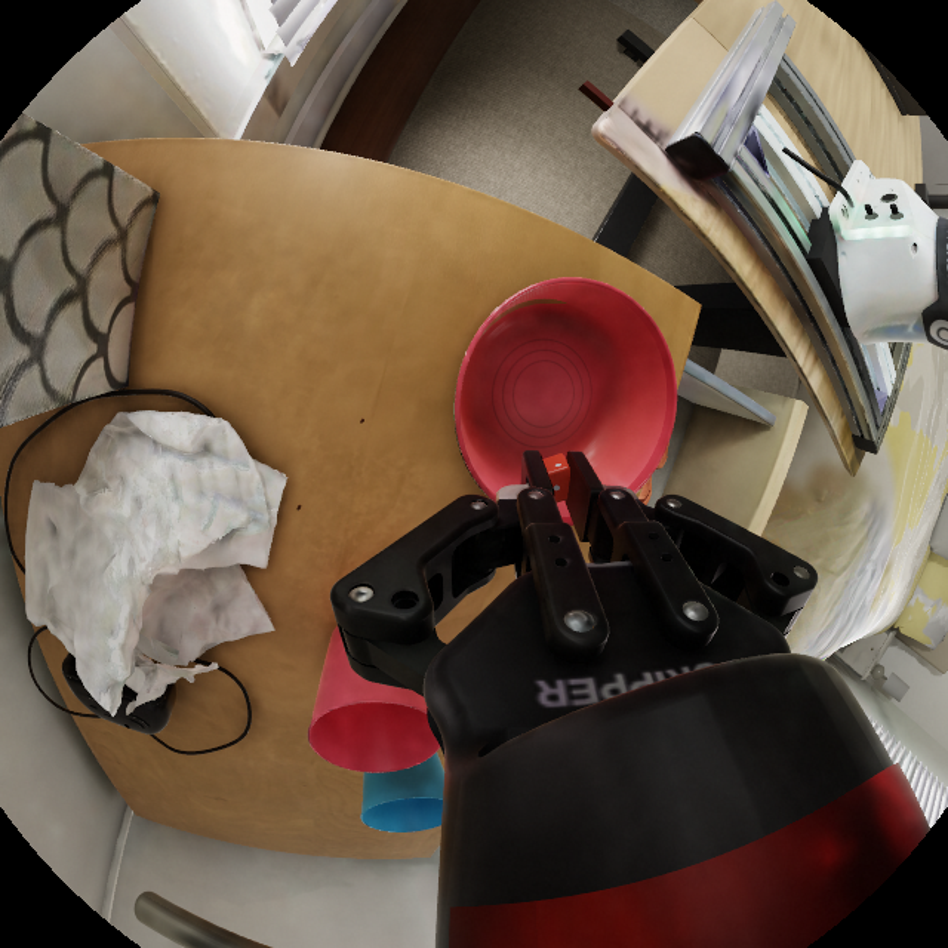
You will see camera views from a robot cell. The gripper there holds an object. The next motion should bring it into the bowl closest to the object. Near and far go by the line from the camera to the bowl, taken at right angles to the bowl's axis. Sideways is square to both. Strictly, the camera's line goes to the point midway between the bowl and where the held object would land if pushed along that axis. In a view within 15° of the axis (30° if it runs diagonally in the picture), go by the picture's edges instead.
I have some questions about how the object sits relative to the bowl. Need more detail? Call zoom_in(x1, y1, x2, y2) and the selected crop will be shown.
zoom_in(250, 170, 750, 670)
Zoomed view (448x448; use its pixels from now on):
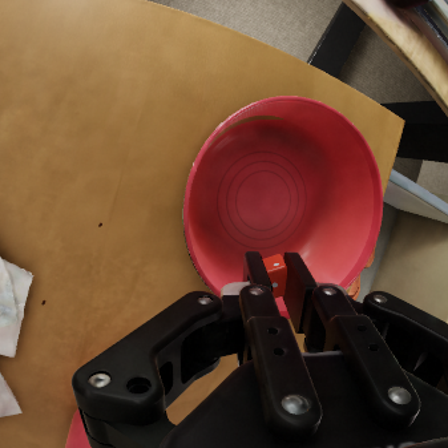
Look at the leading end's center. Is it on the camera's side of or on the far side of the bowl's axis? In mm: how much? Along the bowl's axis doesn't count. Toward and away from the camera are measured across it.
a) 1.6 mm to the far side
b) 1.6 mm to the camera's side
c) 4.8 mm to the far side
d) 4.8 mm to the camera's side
d
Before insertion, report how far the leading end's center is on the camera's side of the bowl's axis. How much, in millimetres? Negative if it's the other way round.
4.8
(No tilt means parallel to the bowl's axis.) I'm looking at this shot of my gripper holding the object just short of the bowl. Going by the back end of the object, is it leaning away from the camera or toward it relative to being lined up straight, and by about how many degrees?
Toward the camera, 9.7°
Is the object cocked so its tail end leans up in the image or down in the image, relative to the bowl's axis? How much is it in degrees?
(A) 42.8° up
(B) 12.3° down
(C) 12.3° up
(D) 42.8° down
B
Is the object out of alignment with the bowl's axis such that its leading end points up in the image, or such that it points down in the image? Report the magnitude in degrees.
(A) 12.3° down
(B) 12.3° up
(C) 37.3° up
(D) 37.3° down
B
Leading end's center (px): [269, 270]
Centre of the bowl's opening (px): [297, 213]
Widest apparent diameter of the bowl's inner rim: 218 px
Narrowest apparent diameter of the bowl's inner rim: 190 px
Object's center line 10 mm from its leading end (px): [273, 279]
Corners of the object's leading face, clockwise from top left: [250, 262], [280, 252], [288, 278], [259, 288]
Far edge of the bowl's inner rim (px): [367, 257]
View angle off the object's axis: 27.2°
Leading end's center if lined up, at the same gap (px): [308, 216]
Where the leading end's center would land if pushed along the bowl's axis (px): [261, 263]
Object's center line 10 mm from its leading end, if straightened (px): [278, 277]
